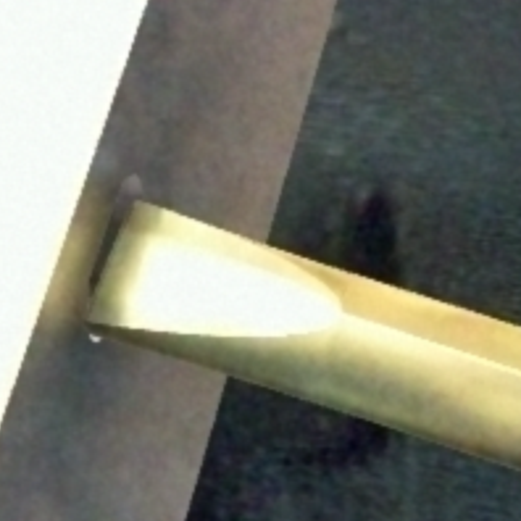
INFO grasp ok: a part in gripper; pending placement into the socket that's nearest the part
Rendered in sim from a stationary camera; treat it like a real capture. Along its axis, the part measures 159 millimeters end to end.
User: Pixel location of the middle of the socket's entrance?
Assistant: (116, 258)

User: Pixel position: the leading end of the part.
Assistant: (107, 264)

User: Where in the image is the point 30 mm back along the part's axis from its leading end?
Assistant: (442, 373)

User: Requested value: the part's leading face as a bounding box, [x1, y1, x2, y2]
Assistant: [80, 195, 134, 335]

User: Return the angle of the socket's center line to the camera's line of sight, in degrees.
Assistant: 75°

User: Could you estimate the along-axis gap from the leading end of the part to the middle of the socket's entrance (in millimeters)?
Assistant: 1.1 mm

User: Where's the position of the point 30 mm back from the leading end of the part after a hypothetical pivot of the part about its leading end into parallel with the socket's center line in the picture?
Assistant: (450, 340)

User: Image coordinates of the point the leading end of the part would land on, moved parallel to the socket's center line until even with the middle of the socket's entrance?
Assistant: (96, 262)

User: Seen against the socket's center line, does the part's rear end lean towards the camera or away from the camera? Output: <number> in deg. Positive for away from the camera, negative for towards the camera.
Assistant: 4

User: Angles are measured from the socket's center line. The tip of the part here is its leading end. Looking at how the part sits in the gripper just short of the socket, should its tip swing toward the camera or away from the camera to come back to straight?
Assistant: Its tip should swing 4° away from the camera.

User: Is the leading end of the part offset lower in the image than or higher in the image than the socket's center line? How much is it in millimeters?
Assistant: lower, 0.7 mm

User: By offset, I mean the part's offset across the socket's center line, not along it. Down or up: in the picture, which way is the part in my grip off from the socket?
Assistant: down

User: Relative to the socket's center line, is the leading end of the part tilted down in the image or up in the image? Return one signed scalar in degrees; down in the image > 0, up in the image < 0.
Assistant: -5

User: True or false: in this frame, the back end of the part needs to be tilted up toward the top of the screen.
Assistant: True

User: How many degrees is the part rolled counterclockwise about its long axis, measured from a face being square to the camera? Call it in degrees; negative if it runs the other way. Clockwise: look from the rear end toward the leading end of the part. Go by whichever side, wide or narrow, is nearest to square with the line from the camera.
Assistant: -21

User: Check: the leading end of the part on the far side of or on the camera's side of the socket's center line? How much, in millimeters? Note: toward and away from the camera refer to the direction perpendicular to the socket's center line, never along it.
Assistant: camera's side, 6.1 mm

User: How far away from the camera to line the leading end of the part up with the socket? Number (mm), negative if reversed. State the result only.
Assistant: 6.1
